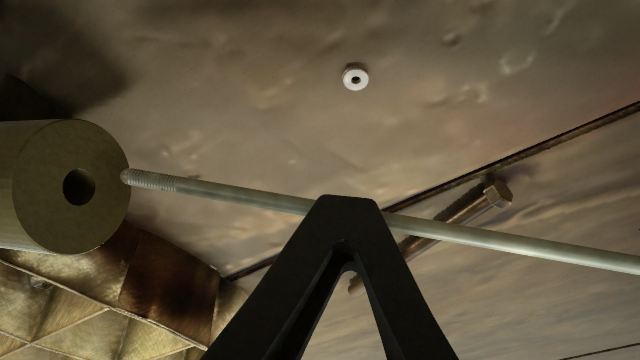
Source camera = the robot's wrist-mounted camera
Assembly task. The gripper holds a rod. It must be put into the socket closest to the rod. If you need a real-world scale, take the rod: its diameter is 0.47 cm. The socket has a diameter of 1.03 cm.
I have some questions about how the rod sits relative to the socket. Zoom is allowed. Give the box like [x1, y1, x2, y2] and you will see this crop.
[10, 80, 180, 250]
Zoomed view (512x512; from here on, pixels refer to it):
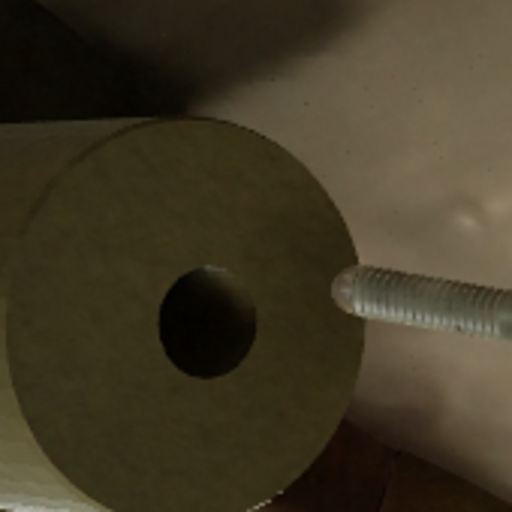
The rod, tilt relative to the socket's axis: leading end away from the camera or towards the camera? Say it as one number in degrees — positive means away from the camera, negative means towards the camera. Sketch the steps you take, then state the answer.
If it were straight, the rod would be seen about 43° from end-on
It's seen about 63° from end-on
Its tail end leans 63 - 43 = 20° away from the camera, so its leading end points towards the camera
Answer: -20
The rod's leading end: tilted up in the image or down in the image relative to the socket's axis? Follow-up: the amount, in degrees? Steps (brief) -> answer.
Leading end at (338, 286)
10 mm back along its center line: (444, 305)
If it were straight, that would be at (423, 288)
The difference has a component of 15.5 px down in the image
At about 11.39 px/mm, that's 15.5 / 11.39 = 1.4 mm
Its tail end leans asin(1.4 / 10) = 8° that way, so its leading end points up in the image
Answer: up, 8 degrees
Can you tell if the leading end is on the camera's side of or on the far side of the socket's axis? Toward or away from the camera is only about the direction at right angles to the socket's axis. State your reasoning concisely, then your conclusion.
Leading end at (338, 286), socket at (209, 322)
Gap along the axis ≈ 13.0 mm
Pushed straight in, it lands at (235, 283)
Its miss has a component of 24.6 px away from the camera
Scale that way ≈ 9.42 px/mm
Offset = 24.6 / 9.42 = 2.6 mm
Answer: far side
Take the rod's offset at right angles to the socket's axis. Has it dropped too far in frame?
No
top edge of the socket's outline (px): (211, 266)
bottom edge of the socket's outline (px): (207, 379)
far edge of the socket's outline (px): (257, 323)
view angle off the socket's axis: 39 degrees
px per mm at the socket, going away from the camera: 9.6
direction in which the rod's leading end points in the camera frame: [-0.98, -0.17, 0.08]
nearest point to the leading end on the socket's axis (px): (313, 327)
